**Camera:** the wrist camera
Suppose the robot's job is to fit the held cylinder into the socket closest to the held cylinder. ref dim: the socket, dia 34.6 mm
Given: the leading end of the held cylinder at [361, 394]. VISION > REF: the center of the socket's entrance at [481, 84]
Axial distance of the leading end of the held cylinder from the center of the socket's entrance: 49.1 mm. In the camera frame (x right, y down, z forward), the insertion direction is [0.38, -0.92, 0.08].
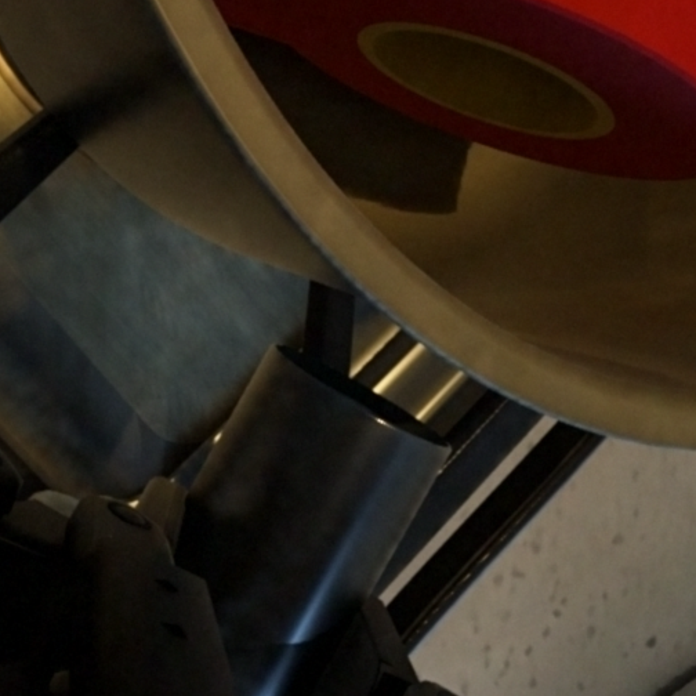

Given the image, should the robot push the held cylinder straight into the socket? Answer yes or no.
No. Swing the held cylinder's rear end 8° right and 4° to the near side, pivoting on its leading end. Move the held cylinder 7.9 mm to the near side. Then slide it straight in.
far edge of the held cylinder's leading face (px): [365, 385]
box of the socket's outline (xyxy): [372, 30, 598, 132]
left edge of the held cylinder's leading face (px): [272, 342]
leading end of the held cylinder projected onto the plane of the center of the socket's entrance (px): [477, 98]
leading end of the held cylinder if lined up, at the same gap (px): [358, 395]
